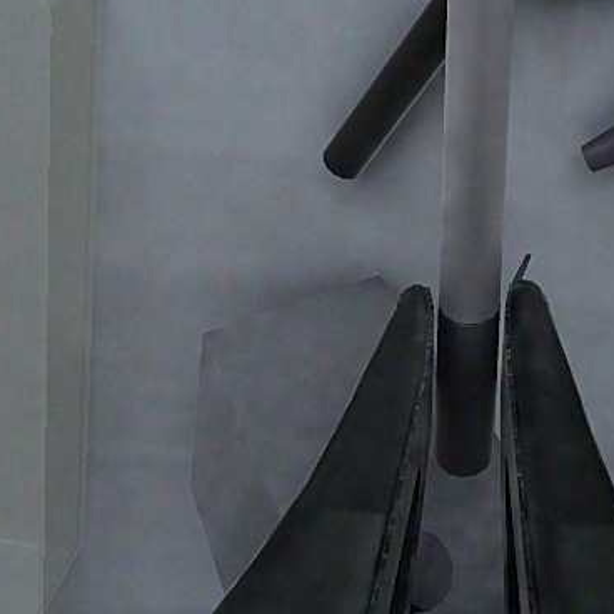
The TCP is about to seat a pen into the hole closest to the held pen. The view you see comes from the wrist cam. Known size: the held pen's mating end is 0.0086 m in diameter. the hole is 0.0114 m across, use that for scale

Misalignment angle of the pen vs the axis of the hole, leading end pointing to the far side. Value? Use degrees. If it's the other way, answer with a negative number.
-4
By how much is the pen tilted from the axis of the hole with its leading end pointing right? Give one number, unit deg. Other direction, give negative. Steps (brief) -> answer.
Leading end at x=463, y=451
50 mm back along its center line: x=476, y=121
If it were straight, that would be at x=532, y=142
The difference has a component of 59.5 px left
At about 7.99 px/mm, that's 59.5 / 7.99 = 7.4 mm
Its tail end leans asin(7.4 / 50) = 9° that way, so its leading end points right
So: 9
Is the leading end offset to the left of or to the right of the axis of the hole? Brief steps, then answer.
Leading end at x=463, y=451, hole at x=415, y=569
Gap along the axis ≈ 20.7 mm
Pushed straight in, it lands at x=440, y=556
Its miss has a component of 22.4 px right
Scale that way ≈ 6.78 px/mm
Offset = 22.4 / 6.78 = 3.3 mm
So: right
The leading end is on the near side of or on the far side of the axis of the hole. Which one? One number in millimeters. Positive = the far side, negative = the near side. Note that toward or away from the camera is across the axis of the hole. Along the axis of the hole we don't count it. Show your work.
Leading end at x=463, y=451, hole at x=415, y=569
Gap along the axis ≈ 20.7 mm
Pushed straight in, it lands at x=440, y=556
Its miss has a component of 19.7 px to the far side
Scale that way ≈ 7.25 px/mm
Offset = 19.7 / 7.25 = 2.7 mm
So: 2.7
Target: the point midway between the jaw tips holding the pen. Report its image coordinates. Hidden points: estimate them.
x=470, y=312
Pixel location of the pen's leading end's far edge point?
x=469, y=426
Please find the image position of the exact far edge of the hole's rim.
x=424, y=530
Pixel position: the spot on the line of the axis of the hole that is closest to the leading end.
x=437, y=462
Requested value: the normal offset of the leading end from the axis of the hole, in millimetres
4.3
